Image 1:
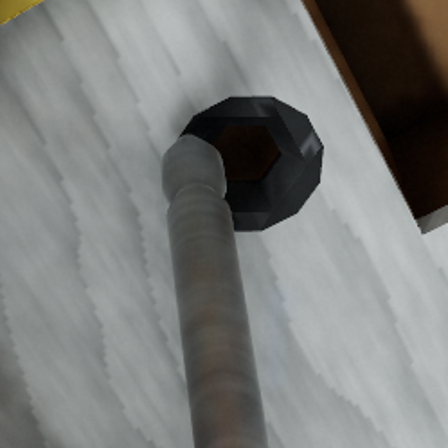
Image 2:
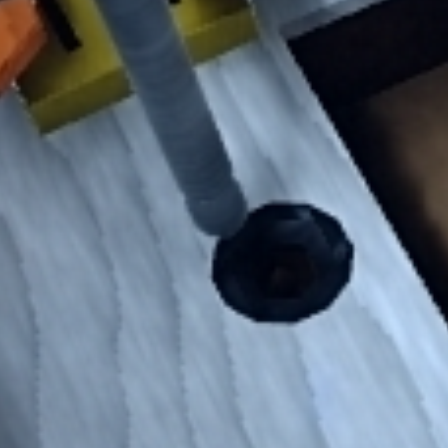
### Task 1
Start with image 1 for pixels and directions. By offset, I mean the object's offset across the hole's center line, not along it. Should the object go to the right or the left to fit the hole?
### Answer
It should go to the right.
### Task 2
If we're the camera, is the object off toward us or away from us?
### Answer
toward us
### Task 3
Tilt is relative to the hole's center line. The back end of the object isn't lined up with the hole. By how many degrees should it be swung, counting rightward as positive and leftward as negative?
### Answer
+2°
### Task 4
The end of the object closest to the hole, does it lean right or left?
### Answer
It leans right.
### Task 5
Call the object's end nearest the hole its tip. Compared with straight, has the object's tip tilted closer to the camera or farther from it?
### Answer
Closer to the camera.
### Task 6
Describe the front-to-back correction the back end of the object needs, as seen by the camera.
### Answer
Leaning toward the camera
